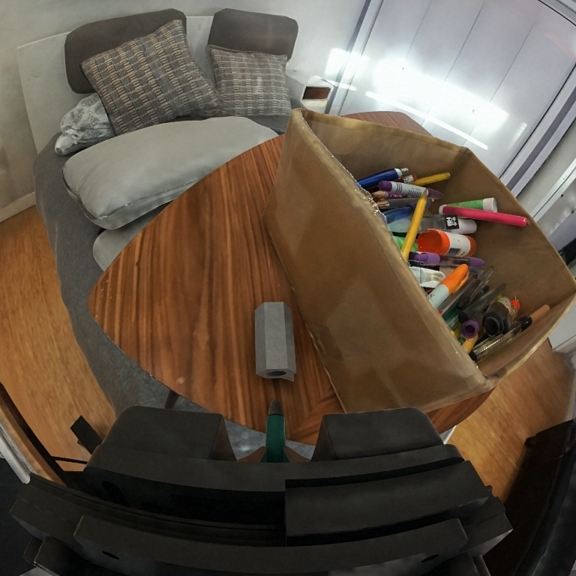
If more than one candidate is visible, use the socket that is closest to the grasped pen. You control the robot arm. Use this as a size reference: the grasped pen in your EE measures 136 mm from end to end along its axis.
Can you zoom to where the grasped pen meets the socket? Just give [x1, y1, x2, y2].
[200, 350, 340, 490]
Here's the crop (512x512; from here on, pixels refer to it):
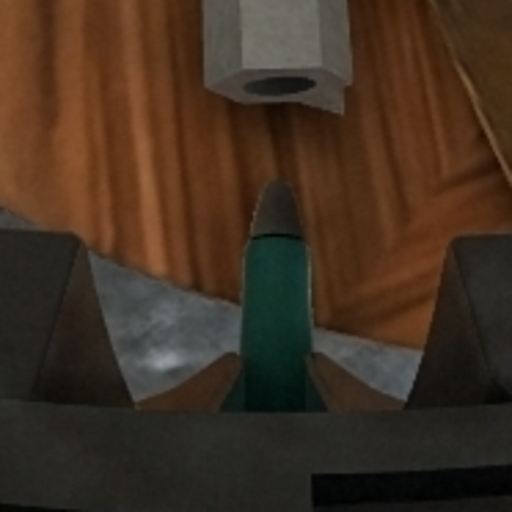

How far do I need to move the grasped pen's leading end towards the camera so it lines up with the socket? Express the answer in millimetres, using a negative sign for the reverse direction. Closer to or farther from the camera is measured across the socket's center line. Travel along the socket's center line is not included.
+1.9

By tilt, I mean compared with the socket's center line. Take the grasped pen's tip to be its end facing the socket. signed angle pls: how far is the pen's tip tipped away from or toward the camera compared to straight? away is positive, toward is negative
+10°

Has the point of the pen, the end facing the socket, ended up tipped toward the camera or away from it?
Away from it

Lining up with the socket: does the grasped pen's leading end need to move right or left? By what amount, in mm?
1.1 mm right

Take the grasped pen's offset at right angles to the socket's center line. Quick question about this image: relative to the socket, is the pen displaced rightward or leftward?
It's displaced leftward.

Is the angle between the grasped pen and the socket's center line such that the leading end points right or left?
Right

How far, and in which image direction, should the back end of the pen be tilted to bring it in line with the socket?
4° to the right
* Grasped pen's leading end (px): x=277, y=182
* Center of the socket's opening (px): x=279, y=86
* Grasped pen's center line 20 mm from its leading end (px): x=276, y=302
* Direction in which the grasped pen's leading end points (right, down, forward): [-0.01, -0.74, 0.68]
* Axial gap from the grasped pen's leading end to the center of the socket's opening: 15.4 mm
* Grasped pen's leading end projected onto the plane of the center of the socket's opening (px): x=272, y=89
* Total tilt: 11 degrees
